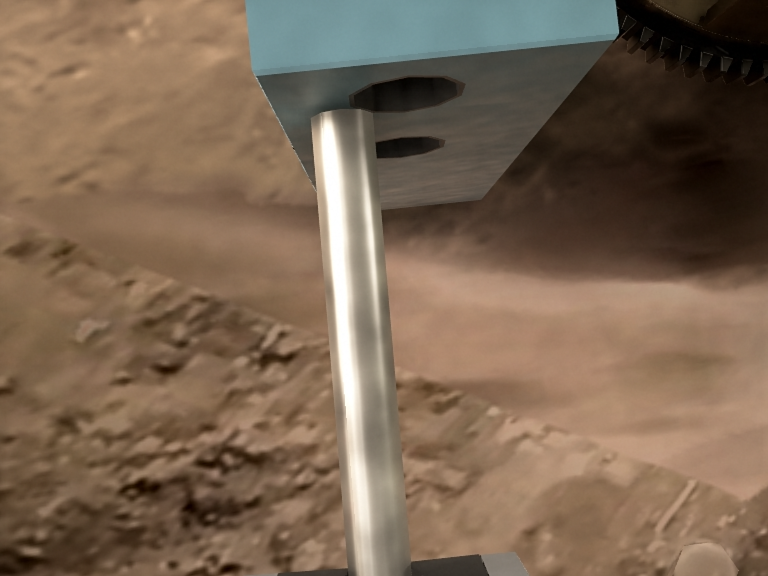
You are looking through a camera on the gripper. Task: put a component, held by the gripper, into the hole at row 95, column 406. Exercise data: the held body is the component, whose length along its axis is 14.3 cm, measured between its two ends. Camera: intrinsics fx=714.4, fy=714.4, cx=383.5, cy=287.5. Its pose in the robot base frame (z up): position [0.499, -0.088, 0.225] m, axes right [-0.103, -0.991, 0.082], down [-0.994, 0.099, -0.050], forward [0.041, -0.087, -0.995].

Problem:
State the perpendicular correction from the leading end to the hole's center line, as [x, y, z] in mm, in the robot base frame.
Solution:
[0.0, -8.4, 6.0]
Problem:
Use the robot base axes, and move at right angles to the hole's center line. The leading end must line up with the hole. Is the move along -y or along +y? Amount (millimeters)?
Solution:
-y, 8.4 mm
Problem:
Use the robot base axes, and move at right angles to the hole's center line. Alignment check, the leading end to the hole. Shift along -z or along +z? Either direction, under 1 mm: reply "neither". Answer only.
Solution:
+z
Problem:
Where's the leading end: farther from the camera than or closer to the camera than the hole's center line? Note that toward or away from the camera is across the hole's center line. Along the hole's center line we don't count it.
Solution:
farther
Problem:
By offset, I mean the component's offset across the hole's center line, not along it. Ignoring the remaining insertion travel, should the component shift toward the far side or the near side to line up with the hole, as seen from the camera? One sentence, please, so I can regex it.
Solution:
It should shift toward the near side.
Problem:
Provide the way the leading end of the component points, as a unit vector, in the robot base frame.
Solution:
[1.00, -0.02, 0.01]
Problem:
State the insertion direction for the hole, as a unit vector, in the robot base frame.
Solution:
[1.00, 0.00, 0.00]
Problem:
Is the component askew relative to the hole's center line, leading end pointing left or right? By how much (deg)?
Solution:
right, 1°
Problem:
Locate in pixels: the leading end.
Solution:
(342, 118)
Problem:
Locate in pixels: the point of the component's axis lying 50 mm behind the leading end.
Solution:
(372, 479)
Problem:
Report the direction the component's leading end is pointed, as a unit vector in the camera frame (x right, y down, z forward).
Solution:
[-0.08, -1.00, 0.04]
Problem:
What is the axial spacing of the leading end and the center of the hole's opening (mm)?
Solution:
0.6 mm
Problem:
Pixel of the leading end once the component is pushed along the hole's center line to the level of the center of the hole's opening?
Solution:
(341, 113)
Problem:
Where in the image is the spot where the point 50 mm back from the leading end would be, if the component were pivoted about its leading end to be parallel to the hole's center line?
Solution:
(379, 478)
